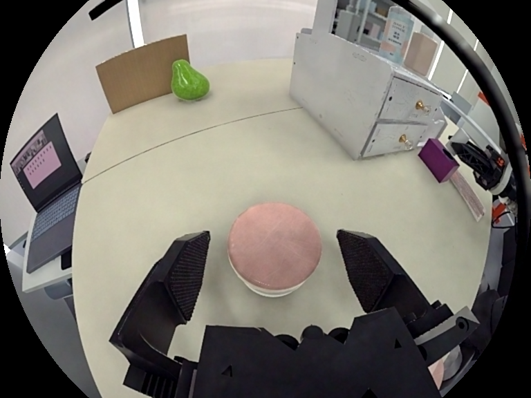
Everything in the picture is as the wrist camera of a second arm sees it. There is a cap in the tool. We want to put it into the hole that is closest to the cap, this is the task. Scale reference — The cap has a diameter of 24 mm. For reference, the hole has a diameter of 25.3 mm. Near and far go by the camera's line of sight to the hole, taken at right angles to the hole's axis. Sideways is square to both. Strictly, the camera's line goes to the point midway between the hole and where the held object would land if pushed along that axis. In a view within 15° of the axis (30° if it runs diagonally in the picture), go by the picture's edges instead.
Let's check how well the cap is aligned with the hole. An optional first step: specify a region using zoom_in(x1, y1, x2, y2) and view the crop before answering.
zoom_in(410, 90, 510, 190)
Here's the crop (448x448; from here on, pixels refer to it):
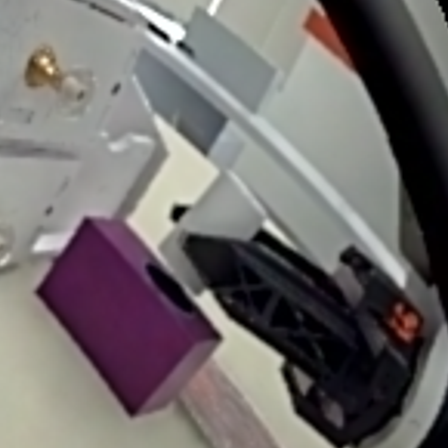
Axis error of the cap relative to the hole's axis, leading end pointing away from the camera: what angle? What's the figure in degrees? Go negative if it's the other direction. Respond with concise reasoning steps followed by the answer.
If it were straight, the cap would be seen about 76° from end-on
It's seen about 81° from end-on
Its top leans 81 - 76 = 5° further from the camera, so its leading end points nearer to the camera
So: -5
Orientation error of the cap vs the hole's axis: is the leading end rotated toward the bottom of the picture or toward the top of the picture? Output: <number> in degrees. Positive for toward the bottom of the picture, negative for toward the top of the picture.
-6
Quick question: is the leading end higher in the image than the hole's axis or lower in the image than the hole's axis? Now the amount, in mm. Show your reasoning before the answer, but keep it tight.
Leading end at (178, 271), hole at (169, 288)
Gap along the axis ≈ 7.5 mm
Pushed straight in, it lands at (167, 286)
Its miss has a component of 2.8 px toward the top of the picture
Scale that way ≈ 2.68 px/mm
Offset = 2.8 / 2.68 = 1.0 mm
So: 1.0 mm higher
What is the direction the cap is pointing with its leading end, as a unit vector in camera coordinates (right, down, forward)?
[-0.17, 0.53, 0.83]
